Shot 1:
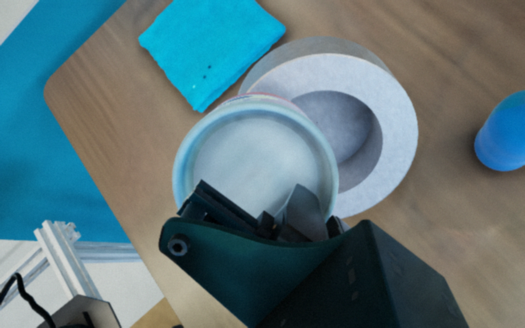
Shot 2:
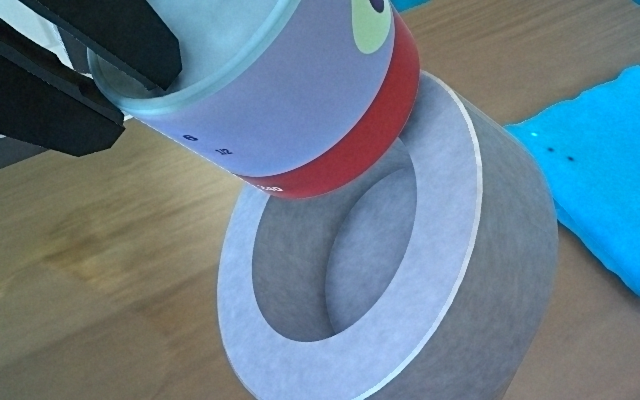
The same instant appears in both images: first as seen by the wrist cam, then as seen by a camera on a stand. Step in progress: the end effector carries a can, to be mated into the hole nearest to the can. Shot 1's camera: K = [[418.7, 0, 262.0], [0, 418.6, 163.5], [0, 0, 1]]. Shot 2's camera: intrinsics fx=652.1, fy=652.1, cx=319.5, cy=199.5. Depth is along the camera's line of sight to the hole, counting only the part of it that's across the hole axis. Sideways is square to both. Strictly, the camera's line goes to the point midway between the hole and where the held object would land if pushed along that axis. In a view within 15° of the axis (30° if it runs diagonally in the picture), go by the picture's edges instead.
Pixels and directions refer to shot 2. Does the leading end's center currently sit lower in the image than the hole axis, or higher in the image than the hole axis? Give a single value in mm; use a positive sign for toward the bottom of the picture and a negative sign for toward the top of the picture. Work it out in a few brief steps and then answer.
Leading end at [318, 97], hole at [325, 226]
Gap along the axis ≈ 13.1 mm
Pushed straight in, it lands at [349, 117]
Its miss has a component of 108.2 px toward the top of the picture
Scale that way ≈ 3.41 px/mm
Offset = 108.2 / 3.41 = 31.7 mm
=> -31.7

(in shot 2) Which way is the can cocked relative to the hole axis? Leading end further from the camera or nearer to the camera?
Further

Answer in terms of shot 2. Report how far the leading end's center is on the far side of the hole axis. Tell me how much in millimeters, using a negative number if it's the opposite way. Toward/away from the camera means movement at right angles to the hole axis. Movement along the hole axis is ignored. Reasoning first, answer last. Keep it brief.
Shot 2: leading end at [318, 97], hole at [325, 226]
Shot 1: leading end at [257, 153], hole at [321, 147]
Let g be the gap along the axis, d the offset away from shot 2's camera, and s the offset downward in shot 2
s ≈ -31.7 mm
In shot 2 it looks 17.2 mm out along the axis: 0.78 g + 0.62 d + 0.07 s = 17.2
In shot 1 it looks -33.1 mm across the axis (right is positive): -0.69 d + 0.72 s = -33.1
Solving: g = 13.1 mm, d = 14.9 mm
=> 14.9

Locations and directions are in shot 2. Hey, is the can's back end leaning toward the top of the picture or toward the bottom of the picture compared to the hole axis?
Up

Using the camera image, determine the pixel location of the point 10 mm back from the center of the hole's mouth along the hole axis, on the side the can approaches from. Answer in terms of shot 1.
[323, 156]

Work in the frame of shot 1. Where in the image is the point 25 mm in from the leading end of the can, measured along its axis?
[256, 165]

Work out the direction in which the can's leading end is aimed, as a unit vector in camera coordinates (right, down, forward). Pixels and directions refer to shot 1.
[0.01, -0.26, 0.97]

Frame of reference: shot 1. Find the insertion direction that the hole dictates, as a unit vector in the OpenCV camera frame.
[0.03, -0.50, 0.86]

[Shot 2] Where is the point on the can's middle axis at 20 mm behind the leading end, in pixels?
[280, 61]

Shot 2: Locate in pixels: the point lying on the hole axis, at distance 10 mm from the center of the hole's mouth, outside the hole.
[299, 215]

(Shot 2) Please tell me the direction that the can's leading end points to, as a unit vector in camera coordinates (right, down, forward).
[0.51, 0.36, 0.78]

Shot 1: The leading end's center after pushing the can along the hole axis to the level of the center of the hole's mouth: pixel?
[258, 141]
